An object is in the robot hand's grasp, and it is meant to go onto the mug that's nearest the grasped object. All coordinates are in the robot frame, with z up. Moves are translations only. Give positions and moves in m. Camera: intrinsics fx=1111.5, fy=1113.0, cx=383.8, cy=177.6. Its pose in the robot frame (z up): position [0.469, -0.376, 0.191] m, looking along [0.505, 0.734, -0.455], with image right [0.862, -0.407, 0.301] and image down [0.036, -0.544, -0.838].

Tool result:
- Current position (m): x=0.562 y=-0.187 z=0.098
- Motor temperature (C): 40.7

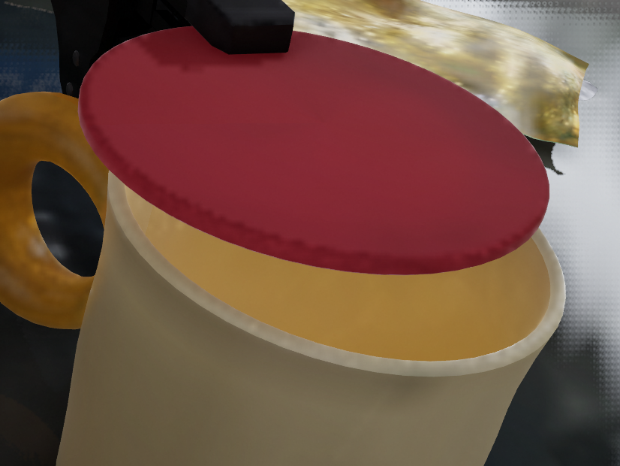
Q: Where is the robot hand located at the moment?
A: x=0.562 y=-0.187 z=0.098
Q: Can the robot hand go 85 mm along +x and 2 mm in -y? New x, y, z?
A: x=0.647 y=-0.189 z=0.098
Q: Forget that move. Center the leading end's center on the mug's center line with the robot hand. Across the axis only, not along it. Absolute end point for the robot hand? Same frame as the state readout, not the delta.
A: x=0.571 y=-0.191 z=0.098
